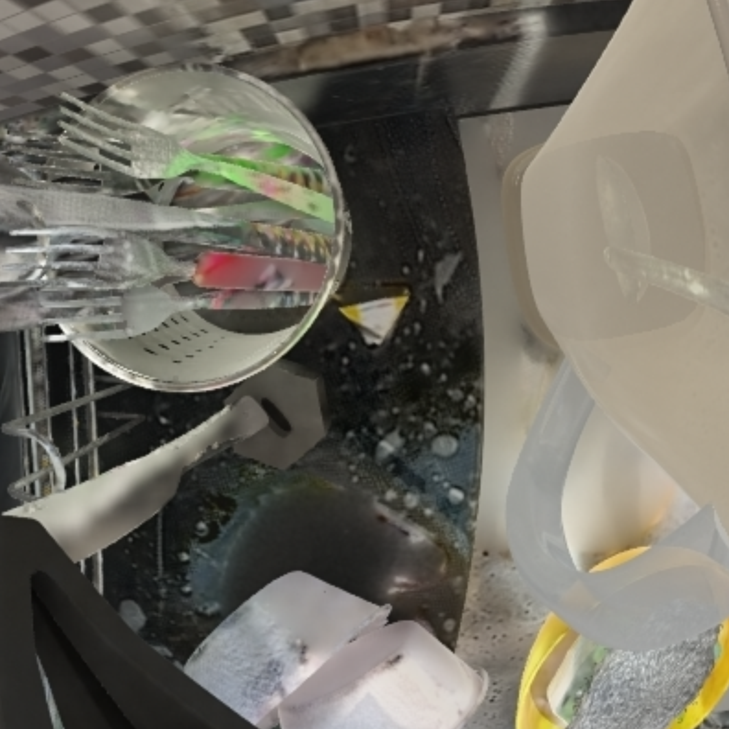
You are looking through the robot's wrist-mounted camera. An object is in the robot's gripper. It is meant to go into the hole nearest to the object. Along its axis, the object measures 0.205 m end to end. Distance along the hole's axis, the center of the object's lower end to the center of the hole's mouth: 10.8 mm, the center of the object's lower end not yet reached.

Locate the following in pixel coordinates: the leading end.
[259, 408]

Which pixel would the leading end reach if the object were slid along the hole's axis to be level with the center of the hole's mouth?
[263, 403]

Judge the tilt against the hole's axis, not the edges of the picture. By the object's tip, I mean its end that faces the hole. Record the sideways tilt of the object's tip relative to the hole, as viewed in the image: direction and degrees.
Right, 3°

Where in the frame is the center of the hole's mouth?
[274, 418]

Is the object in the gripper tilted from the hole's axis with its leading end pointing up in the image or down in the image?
down

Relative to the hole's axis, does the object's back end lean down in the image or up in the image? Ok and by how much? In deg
2° up

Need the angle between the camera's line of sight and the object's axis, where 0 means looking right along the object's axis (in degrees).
18

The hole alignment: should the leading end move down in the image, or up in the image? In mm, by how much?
7.2 mm down

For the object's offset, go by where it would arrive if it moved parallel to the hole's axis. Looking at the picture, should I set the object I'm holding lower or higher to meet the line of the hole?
lower

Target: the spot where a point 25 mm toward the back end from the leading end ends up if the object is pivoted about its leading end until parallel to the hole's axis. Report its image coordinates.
[247, 420]

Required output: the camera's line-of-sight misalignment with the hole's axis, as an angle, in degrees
17

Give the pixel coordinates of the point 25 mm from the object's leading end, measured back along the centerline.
[245, 417]
